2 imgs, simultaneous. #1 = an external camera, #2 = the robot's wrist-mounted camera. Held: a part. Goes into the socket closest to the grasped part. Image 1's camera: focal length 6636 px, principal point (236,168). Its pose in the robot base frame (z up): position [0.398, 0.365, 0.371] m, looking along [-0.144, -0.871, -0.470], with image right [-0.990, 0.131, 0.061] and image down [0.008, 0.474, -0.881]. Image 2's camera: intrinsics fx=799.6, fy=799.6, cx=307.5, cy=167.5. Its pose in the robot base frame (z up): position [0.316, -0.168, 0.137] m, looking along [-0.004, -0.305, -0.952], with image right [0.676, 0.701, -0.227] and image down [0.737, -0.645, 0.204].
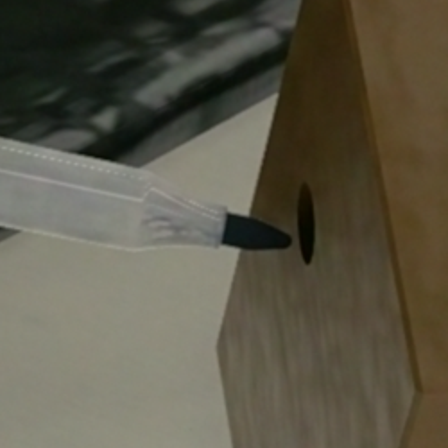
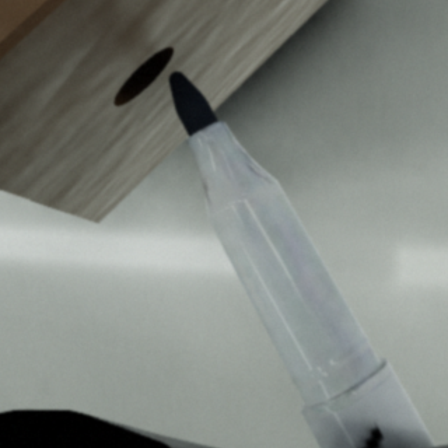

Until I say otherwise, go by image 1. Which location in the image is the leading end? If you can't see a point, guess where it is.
(292,242)
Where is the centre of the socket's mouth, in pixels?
(306,223)
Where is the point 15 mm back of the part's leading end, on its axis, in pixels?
(142,211)
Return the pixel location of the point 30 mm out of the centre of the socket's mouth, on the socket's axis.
(4,234)
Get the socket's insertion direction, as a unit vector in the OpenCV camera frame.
[0.98, -0.04, 0.19]
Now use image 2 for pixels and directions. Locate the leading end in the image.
(173,72)
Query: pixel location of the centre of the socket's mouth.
(144,76)
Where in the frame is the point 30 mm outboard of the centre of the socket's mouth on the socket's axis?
(354,282)
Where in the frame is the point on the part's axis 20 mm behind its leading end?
(267,244)
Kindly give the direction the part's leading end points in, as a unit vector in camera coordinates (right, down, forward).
[-0.48, -0.87, 0.07]
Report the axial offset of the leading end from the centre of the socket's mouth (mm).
1.8
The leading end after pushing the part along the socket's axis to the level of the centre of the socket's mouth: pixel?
(160,60)
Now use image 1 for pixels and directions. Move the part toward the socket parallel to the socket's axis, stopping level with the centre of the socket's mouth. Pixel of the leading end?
(310,241)
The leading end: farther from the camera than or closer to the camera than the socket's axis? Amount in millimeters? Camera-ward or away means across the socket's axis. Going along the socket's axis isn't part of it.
1.5 mm closer
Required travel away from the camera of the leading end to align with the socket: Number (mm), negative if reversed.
+1.5
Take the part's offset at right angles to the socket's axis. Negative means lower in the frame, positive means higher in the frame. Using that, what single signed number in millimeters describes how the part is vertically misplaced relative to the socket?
-1.8 mm
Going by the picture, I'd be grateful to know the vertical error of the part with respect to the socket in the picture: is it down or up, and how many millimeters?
Down, 1.8 mm
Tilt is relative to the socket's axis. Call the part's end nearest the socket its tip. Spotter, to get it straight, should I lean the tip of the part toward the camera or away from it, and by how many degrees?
Away from the camera, 9.6°
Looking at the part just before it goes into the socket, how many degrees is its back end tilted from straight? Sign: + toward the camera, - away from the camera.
-9.6°
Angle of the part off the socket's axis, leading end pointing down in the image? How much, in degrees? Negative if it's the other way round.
+13.9
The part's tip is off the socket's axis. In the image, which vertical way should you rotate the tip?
Up
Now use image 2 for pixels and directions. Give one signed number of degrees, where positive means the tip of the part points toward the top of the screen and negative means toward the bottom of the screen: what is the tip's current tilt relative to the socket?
16.7
